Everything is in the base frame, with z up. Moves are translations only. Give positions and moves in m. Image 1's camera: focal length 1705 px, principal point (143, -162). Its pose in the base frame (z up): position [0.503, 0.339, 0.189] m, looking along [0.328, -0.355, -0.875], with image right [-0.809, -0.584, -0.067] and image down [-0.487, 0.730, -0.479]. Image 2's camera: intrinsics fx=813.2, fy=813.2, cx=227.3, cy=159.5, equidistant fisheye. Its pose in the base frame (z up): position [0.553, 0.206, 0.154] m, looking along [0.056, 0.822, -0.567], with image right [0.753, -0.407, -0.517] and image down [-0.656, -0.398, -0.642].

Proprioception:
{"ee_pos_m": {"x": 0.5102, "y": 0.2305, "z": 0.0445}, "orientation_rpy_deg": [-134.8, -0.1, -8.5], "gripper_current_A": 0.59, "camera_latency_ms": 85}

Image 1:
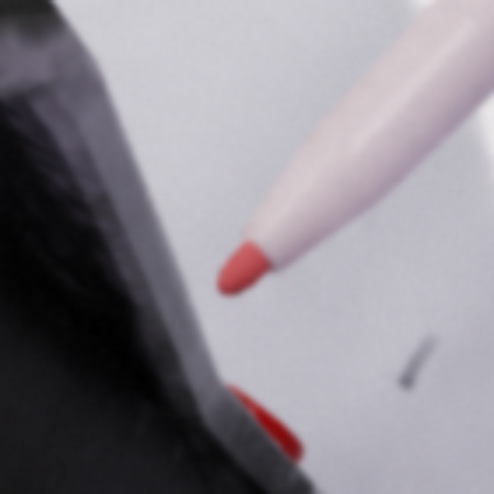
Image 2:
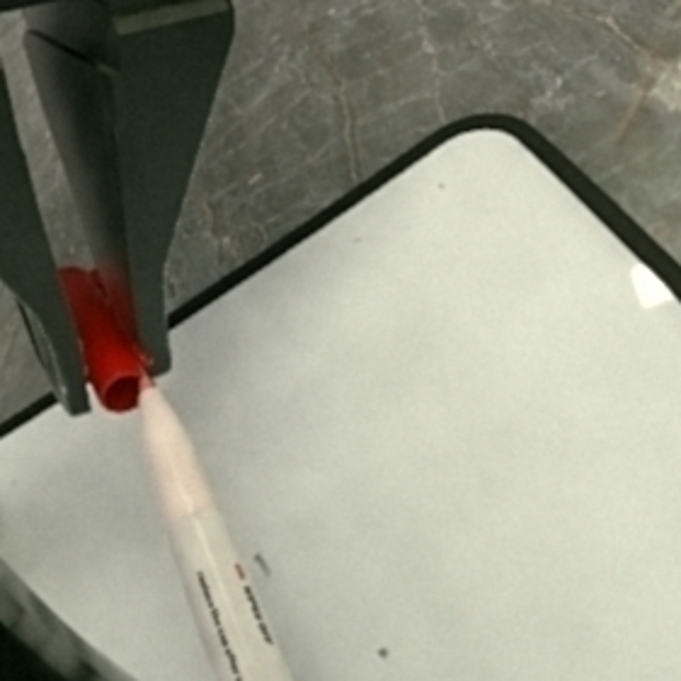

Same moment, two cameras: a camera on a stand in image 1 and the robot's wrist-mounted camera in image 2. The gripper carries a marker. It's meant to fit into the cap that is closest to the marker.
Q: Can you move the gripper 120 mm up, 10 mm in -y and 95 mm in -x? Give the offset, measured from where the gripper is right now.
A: {"x": -0.0950, "y": -0.0100, "z": 0.1200}
